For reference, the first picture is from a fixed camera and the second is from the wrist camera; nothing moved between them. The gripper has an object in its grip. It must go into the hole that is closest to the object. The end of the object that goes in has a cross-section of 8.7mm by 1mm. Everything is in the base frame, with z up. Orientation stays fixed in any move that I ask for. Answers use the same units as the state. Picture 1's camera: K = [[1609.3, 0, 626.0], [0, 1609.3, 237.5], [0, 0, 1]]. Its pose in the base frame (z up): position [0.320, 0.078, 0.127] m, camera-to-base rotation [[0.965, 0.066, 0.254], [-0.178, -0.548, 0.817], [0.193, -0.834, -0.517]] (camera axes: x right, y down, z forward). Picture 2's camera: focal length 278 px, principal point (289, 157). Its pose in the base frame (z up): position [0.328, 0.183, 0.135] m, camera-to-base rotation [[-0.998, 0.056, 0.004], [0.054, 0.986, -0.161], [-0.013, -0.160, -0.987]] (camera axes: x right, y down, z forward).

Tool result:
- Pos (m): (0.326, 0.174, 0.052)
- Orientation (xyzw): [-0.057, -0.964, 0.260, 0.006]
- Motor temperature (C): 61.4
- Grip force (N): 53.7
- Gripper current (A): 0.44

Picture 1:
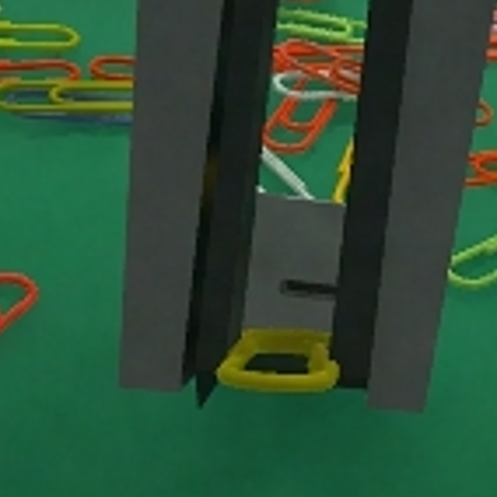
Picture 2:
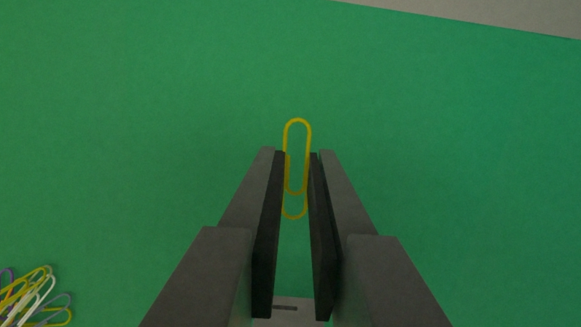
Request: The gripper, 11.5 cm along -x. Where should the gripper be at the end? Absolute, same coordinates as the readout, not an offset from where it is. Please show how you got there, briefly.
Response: Now at (0.326, 0.174, 0.052)
Move by (-0.115, 0.000, 0.000)
x: 0.326 - 0.115 = 0.211
y: 0.174 + 0.000 = 0.174
z: 0.052 + 0.000 = 0.052
Answer: (0.211, 0.174, 0.052)

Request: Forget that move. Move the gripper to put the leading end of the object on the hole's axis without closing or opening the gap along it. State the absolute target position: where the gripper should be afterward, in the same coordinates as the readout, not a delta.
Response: (0.327, 0.175, 0.054)
